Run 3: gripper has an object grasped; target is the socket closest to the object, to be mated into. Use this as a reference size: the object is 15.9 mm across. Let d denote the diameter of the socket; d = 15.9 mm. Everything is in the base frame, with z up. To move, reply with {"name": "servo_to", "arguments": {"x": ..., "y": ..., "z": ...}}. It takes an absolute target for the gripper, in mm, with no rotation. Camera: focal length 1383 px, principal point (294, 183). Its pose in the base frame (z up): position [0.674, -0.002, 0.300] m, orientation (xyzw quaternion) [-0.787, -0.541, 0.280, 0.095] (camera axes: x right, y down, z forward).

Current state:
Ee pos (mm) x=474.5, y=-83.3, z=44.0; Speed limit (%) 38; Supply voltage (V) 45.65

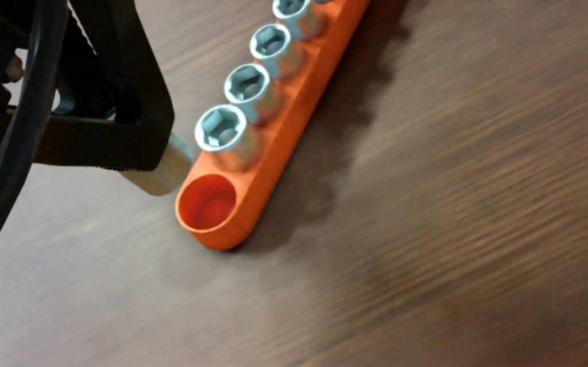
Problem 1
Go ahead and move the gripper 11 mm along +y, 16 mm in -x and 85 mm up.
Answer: {"name": "servo_to", "arguments": {"x": 458.5, "y": -72.3, "z": 129.0}}

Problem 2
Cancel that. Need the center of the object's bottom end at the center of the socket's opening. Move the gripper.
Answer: {"name": "servo_to", "arguments": {"x": 476.5, "y": -80.5, "z": 26.3}}

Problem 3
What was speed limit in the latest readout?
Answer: 38%
